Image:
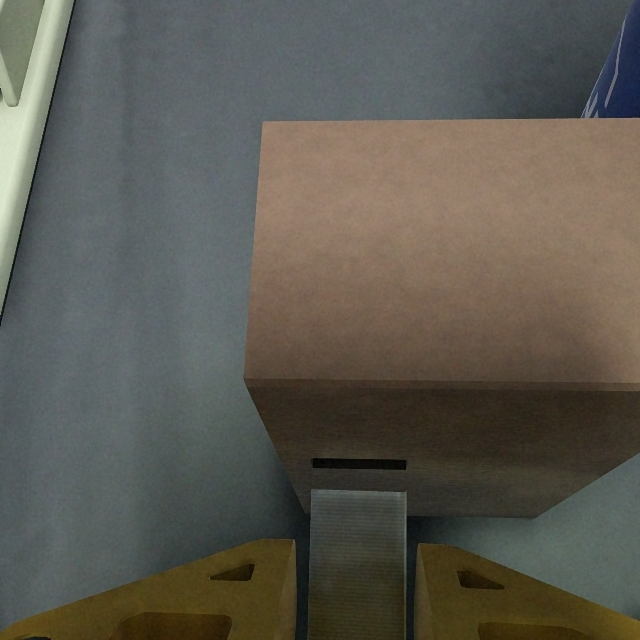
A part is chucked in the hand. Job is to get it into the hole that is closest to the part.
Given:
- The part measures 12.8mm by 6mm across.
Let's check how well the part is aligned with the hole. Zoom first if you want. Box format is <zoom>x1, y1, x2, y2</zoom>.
<zoom>220, 370, 490, 640</zoom>
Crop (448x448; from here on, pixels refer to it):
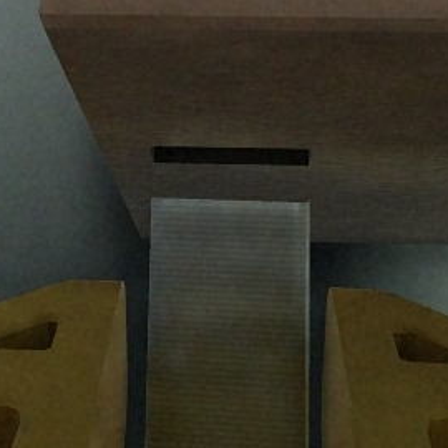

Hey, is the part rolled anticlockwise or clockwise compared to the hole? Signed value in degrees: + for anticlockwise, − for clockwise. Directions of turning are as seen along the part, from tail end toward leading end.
7

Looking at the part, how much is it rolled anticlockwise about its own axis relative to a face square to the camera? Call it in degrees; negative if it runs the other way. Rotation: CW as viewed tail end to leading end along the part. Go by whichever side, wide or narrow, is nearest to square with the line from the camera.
7

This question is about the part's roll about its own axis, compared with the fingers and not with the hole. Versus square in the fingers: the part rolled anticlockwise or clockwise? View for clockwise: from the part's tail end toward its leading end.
Anticlockwise

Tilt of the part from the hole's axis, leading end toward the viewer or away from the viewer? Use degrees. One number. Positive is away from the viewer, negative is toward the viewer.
-12

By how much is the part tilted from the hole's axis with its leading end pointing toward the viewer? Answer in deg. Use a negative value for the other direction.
12

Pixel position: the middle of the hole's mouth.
x=230, y=156

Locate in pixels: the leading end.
x=231, y=199

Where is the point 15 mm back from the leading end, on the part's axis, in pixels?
x=228, y=387

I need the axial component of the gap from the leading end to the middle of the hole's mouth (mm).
3.5 mm

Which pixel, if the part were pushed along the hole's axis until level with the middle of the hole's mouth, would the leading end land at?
x=231, y=157

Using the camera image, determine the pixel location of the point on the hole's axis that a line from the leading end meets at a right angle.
x=230, y=198

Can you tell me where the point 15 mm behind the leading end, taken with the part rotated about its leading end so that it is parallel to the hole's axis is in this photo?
x=229, y=391

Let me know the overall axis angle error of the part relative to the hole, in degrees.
12°
